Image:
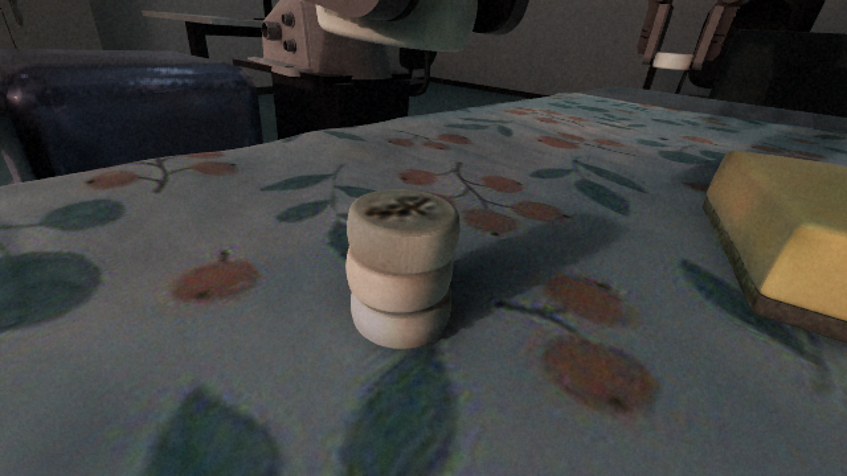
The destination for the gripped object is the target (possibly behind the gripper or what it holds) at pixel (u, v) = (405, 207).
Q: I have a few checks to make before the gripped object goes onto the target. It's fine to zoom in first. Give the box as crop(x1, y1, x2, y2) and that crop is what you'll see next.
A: crop(230, 0, 600, 370)
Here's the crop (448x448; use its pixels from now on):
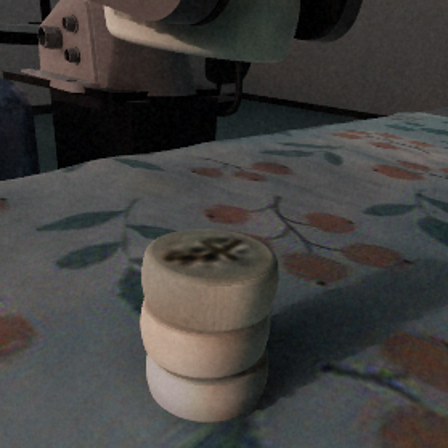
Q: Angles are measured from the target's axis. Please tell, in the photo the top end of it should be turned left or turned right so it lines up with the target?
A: left
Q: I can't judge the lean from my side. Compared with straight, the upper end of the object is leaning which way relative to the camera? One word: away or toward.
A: toward
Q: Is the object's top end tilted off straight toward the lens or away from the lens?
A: Toward the lens, 2.8 degrees.
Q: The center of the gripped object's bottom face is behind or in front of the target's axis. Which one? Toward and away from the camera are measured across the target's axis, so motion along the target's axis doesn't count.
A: in front
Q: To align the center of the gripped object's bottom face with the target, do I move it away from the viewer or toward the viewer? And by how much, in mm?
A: 5.7 mm away
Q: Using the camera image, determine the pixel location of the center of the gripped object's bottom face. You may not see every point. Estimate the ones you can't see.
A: [198, 48]
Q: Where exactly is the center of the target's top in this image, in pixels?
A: [212, 251]
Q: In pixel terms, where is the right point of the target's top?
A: [278, 254]
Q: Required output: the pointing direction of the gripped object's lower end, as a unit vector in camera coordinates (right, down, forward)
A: [-0.14, 0.85, 0.51]
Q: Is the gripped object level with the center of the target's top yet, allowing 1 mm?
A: no
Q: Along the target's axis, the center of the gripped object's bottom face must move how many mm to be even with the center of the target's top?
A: 32.3 mm
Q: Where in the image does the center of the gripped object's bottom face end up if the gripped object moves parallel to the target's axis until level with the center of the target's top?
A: [190, 263]
